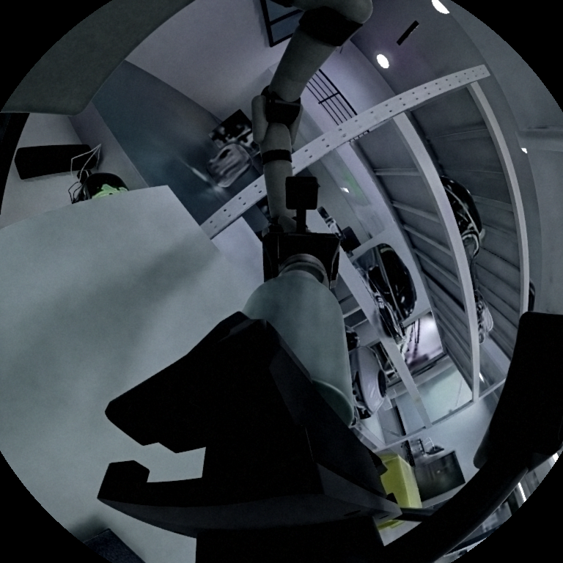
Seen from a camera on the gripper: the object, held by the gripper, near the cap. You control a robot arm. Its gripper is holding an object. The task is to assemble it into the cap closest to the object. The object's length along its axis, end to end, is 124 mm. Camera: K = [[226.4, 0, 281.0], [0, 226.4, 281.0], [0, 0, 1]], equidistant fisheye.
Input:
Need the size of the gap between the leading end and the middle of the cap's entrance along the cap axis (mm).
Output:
13.8 mm

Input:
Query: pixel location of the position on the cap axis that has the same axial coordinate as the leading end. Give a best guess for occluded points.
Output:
(302, 294)

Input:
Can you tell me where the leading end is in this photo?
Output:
(297, 291)

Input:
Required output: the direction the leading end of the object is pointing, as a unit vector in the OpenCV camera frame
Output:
[0.14, -0.44, 0.89]

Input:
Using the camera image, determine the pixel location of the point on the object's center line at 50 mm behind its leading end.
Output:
(292, 325)

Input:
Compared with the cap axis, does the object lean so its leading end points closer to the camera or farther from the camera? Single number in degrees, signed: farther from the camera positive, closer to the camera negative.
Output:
-2

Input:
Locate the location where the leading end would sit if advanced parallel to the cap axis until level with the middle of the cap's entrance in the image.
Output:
(297, 285)

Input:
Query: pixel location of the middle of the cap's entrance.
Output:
(302, 287)
